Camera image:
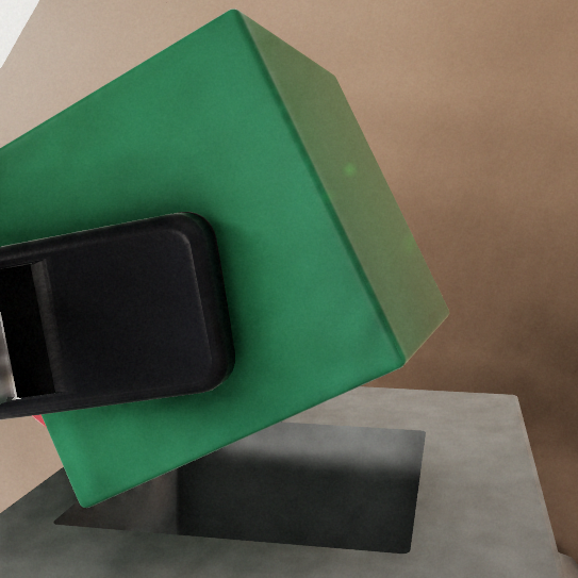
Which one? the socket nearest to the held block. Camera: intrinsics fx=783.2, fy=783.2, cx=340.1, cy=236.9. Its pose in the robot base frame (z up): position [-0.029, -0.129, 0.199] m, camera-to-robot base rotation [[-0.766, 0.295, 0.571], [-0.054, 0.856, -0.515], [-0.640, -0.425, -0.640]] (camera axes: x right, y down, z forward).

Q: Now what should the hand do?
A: Swing the held block's back end 25° to the right and 12° nearer to the camera, pivoting on its leading end. Roll it 5° anticlockwise, as seen from its back end. Shift the held block 3.9 mm to the left and 10.2 mm further from the camera. Then slide it straight in.
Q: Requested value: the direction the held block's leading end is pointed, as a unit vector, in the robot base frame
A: [-0.11, 0.79, -0.60]
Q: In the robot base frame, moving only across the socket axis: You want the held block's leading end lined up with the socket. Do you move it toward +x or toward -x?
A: +x
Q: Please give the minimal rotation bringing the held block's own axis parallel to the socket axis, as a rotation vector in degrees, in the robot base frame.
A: [7, -16, -22]
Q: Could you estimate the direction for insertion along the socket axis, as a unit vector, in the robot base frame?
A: [0.35, 0.81, -0.47]
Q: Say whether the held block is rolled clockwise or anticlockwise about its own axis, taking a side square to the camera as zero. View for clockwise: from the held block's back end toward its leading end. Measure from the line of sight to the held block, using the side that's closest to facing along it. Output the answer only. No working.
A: Clockwise
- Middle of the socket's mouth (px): x=268, y=469
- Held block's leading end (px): x=293, y=399
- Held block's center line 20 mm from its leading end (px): x=238, y=281
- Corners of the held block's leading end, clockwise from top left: x=79, y=512, x=223, y=419, x=452, y=314, x=407, y=366
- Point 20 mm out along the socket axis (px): x=269, y=352
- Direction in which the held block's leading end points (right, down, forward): [0.43, 0.90, -0.08]
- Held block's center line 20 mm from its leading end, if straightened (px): x=294, y=269
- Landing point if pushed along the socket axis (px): x=292, y=494
